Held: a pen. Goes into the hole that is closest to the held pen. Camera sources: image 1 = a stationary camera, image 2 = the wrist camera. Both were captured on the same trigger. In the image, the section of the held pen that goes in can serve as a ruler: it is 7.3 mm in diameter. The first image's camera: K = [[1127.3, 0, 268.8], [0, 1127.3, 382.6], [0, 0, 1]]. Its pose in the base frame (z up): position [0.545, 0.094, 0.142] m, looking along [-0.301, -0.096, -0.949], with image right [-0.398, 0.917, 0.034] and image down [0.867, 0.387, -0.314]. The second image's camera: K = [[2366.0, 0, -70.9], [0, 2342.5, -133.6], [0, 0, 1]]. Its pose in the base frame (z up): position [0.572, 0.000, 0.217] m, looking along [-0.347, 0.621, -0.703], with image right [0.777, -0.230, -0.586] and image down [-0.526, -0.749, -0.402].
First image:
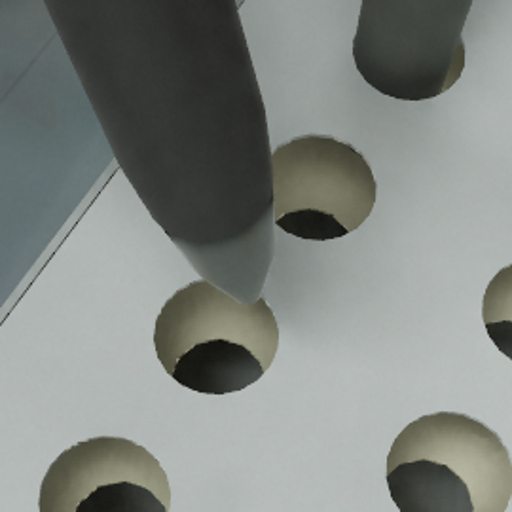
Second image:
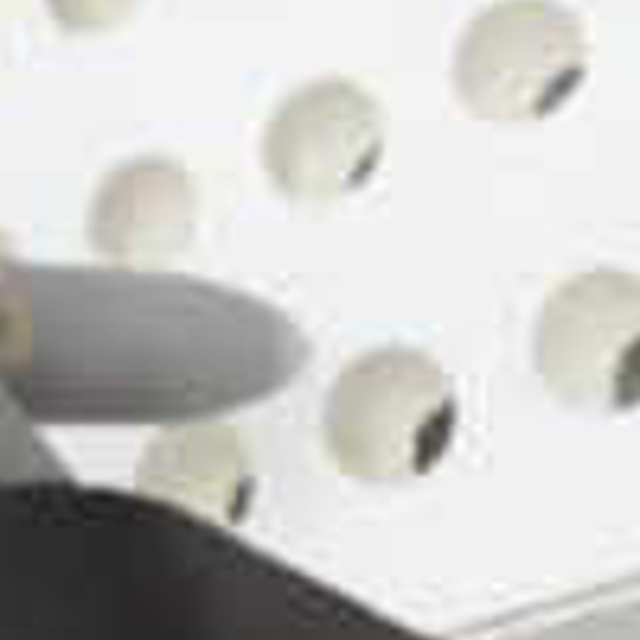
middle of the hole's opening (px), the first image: [216, 335]
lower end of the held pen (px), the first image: [248, 292]
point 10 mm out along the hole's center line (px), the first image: [215, 294]
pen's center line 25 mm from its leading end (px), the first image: [177, 97]
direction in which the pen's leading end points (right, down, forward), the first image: [0.17, 0.44, 0.88]
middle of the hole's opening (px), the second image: [388, 415]
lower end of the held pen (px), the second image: [301, 351]
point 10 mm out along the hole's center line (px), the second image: [330, 384]
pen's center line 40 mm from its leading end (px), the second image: [39, 344]
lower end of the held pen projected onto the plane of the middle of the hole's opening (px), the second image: [369, 387]
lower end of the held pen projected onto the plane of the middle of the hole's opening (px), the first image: [246, 340]
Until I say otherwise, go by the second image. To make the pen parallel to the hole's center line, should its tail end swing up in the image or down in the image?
up
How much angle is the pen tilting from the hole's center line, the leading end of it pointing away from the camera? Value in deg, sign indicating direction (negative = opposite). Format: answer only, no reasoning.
+9
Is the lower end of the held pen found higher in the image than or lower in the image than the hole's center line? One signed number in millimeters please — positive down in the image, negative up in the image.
-1.3
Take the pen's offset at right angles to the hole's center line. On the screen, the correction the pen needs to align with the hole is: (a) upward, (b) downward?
(b) downward
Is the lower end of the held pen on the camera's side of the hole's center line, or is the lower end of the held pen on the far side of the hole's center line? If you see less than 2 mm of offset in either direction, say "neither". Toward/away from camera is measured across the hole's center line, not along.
far side
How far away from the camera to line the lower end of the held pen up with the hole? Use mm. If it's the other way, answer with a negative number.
-2.7
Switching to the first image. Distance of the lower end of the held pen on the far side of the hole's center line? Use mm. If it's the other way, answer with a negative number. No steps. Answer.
-0.6
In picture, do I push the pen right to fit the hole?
No
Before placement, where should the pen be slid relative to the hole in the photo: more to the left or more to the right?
It should be slid more to the left.
